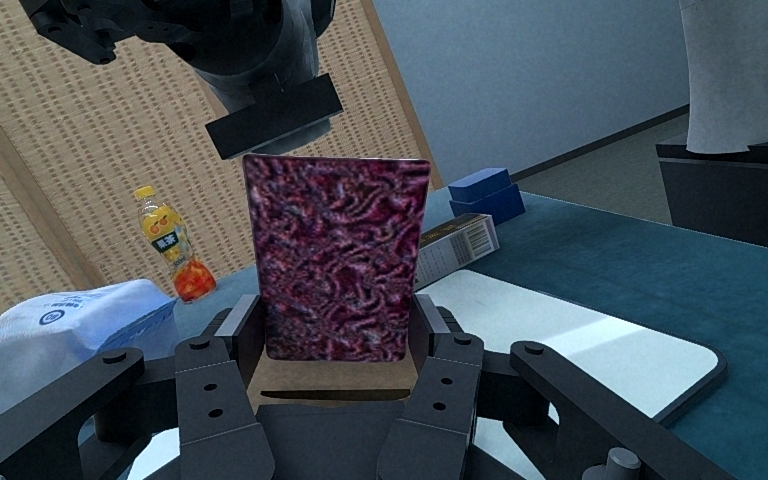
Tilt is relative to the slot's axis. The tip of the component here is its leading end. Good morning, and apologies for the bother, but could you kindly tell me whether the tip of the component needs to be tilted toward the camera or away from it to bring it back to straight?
Toward
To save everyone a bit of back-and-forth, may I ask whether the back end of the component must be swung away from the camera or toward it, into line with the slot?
Away
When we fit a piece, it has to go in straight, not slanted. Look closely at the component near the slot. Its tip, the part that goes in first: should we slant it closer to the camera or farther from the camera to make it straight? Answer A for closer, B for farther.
A
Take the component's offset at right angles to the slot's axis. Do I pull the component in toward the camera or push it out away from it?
Pull it in toward the camera, 9 mm.
